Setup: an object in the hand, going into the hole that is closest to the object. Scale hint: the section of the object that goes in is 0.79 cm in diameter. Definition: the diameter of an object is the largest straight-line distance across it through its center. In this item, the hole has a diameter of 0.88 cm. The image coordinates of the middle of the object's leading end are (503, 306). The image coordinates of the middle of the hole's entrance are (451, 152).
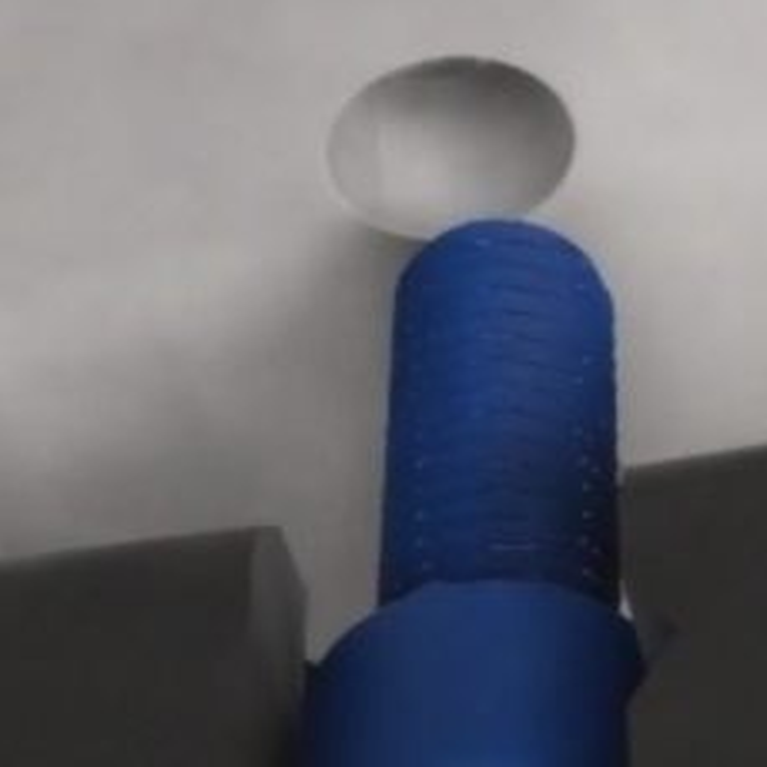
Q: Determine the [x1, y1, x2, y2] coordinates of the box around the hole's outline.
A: [329, 63, 571, 239]

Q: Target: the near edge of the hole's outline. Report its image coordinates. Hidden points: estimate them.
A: (439, 62)

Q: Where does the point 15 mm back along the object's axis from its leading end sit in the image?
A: (498, 606)

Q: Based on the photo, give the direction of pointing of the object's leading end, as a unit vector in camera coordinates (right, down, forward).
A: [-0.01, -0.53, 0.85]

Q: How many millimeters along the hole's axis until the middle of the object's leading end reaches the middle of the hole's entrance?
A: 4.6 mm

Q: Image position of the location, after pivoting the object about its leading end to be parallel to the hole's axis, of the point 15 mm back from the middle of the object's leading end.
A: (546, 639)

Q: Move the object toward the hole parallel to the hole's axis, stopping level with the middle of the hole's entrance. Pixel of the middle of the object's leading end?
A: (492, 214)

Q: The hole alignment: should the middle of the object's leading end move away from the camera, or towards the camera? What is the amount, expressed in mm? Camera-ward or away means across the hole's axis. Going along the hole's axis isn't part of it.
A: towards, 3.4 mm

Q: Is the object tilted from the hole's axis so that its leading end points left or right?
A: right

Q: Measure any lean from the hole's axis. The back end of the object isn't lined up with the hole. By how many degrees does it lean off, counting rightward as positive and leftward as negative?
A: -5.4°

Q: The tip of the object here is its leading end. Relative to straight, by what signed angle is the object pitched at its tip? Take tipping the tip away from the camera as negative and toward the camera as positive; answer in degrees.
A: -6.7°

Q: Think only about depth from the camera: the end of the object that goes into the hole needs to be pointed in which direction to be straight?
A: Toward the camera
